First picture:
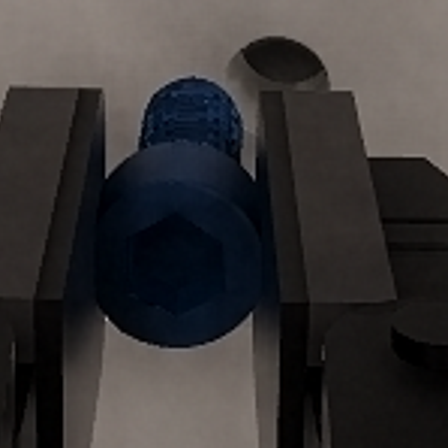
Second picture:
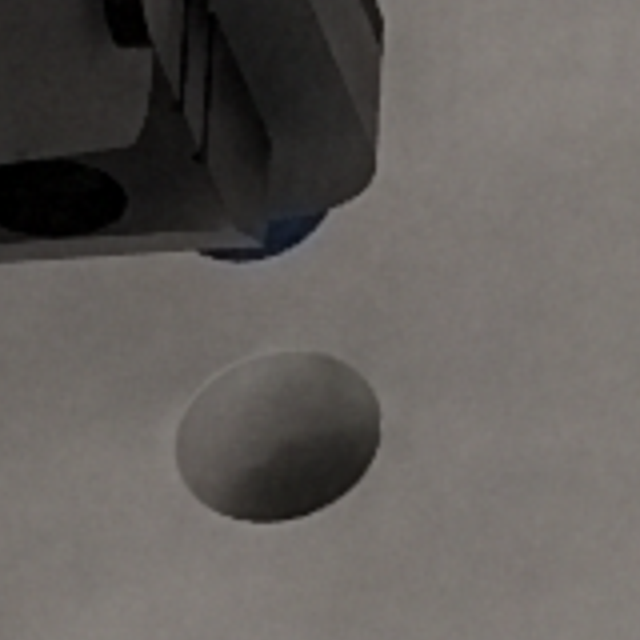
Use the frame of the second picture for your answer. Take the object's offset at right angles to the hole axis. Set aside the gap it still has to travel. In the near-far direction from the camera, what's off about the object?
It's too far from the camera.

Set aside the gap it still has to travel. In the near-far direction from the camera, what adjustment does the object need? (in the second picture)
Move it nearer the camera.

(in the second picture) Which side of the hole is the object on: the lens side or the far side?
the far side

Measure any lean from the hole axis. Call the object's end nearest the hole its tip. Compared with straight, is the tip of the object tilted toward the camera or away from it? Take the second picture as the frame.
The tip is tilted 3.6° away from the camera.

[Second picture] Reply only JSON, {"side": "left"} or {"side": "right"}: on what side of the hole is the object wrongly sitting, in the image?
{"side": "right"}

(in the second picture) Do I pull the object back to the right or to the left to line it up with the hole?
left

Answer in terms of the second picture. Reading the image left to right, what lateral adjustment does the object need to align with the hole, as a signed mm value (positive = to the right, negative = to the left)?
-2.0 mm
